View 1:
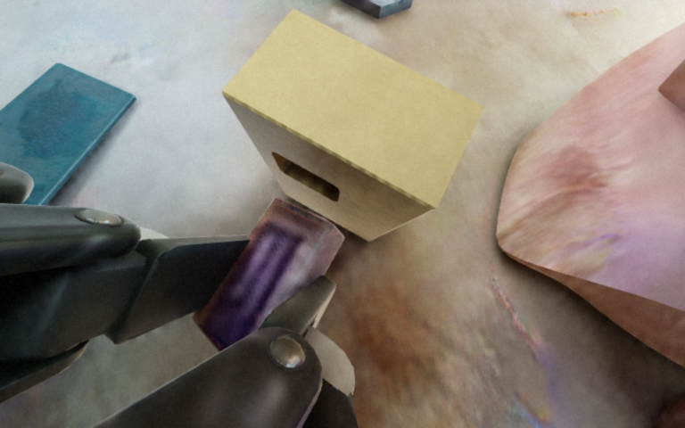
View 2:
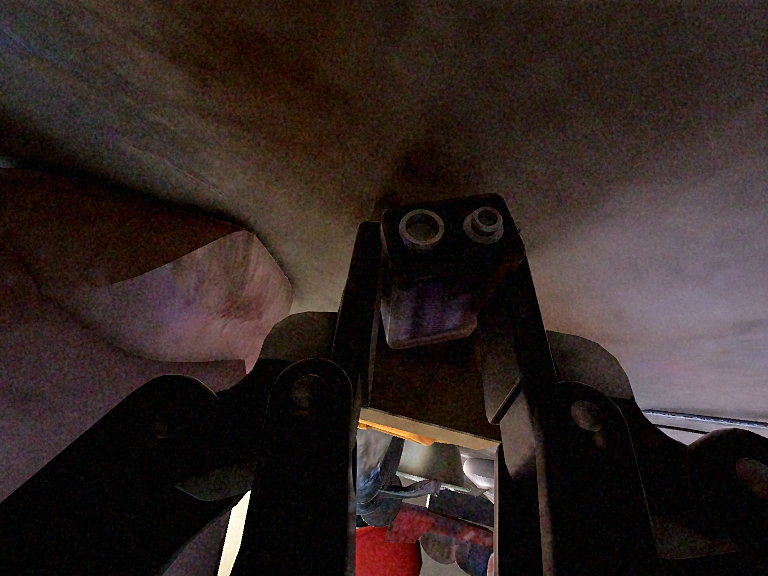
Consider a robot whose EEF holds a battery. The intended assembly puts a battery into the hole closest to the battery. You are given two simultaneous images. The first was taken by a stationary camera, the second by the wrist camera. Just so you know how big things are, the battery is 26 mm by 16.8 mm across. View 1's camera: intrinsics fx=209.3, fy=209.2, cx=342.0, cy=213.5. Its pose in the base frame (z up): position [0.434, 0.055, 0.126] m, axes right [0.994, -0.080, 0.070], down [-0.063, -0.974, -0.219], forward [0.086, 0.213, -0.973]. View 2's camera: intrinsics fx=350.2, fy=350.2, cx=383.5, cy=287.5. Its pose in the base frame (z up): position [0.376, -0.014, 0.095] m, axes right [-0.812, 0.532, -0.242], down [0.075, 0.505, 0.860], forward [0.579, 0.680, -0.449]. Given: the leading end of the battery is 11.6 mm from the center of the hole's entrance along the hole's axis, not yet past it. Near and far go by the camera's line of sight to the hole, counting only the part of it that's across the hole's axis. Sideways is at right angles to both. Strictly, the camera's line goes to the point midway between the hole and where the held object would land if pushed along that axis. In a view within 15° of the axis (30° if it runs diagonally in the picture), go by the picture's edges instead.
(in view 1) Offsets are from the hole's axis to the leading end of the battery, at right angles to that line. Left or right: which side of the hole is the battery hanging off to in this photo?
right

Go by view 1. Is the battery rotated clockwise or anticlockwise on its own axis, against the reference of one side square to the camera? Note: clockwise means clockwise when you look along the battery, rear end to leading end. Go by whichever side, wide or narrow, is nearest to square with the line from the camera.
anticlockwise

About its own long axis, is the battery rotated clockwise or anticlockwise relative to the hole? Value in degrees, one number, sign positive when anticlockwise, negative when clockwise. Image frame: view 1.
+25

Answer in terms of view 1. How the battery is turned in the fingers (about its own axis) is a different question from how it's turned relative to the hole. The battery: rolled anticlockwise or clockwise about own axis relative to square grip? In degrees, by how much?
anticlockwise, 16°

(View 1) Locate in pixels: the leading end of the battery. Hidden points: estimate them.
(310, 216)

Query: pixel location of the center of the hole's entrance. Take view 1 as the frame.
(307, 179)

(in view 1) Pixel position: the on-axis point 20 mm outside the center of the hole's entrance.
(276, 224)

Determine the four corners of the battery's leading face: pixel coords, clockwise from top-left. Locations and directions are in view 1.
(272, 193), (331, 221), (347, 239), (296, 213)

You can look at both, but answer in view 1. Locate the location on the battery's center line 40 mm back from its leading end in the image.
(243, 324)

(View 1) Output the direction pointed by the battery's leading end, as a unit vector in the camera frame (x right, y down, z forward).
[0.49, -0.84, 0.24]

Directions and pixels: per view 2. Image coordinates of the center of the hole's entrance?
(446, 337)

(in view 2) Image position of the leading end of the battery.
(425, 318)

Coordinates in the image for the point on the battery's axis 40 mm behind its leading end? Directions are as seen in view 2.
(447, 245)

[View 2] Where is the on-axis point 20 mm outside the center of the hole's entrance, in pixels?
(458, 313)

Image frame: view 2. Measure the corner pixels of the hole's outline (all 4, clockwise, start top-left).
(412, 304), (490, 322), (484, 373), (401, 353)

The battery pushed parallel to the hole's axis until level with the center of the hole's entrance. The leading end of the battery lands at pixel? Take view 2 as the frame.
(421, 331)

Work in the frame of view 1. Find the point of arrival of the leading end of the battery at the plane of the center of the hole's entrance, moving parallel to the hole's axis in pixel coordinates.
(327, 190)
